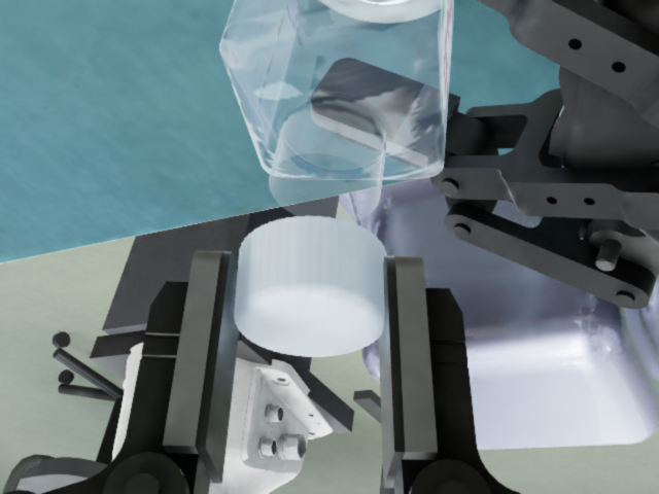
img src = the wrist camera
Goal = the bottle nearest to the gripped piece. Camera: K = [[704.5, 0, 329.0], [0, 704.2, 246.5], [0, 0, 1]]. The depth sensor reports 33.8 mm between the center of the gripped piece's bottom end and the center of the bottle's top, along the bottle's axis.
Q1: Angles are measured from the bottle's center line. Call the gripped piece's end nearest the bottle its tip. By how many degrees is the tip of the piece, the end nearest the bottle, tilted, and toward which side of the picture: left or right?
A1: 7° to the left
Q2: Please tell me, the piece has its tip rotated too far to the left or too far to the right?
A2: Too far to the left.
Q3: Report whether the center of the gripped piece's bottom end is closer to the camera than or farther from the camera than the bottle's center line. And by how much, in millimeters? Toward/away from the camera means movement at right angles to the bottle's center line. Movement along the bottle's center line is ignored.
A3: 0.4 mm closer
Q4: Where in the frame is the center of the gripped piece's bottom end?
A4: [313, 256]
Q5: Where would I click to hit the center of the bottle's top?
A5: [334, 133]
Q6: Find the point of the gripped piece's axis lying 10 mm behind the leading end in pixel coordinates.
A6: [311, 301]
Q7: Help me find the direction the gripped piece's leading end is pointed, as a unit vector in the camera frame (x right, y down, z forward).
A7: [0.02, -0.85, 0.53]
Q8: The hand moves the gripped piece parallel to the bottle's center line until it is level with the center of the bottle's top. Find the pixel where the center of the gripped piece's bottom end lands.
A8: [336, 132]
